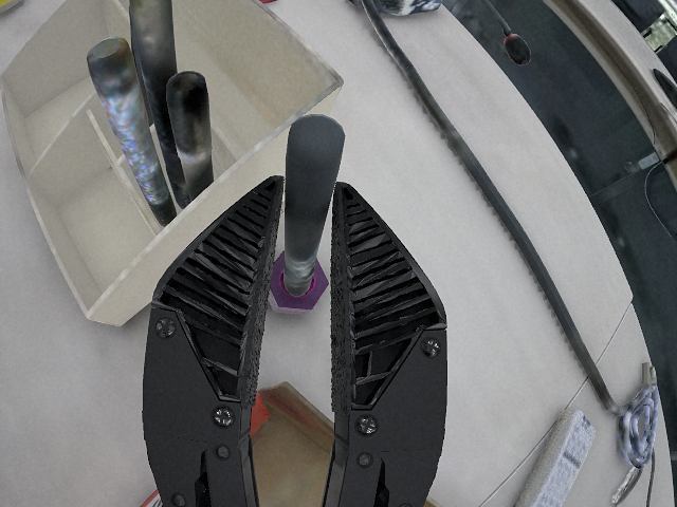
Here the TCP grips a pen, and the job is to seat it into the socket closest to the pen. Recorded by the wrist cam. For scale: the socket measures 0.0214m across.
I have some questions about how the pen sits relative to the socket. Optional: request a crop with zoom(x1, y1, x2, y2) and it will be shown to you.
zoom(260, 220, 370, 330)
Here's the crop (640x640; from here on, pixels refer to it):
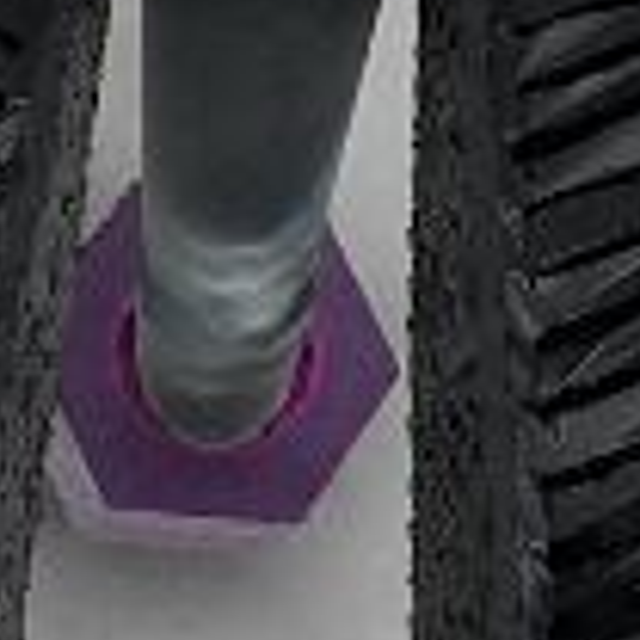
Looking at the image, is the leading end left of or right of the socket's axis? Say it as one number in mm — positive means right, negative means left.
0
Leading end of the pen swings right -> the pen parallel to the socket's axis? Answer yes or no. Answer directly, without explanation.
no
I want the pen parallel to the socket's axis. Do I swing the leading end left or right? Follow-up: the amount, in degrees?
left, 8 deg
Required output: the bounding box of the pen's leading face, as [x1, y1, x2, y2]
[146, 320, 281, 450]
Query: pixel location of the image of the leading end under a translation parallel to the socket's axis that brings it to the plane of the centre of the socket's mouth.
[212, 387]
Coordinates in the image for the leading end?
[214, 385]
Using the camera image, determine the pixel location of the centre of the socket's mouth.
[216, 350]
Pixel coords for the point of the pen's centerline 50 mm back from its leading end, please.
[232, 230]
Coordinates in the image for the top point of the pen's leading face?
[216, 319]
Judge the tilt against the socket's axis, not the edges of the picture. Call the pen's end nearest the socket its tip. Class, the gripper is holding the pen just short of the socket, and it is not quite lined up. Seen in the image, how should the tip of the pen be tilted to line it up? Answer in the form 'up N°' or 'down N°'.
up 3°
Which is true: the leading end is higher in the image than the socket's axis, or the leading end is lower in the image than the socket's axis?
lower
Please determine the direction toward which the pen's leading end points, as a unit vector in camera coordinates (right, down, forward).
[-0.14, 0.34, 0.93]
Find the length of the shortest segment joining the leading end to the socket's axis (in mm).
4 mm
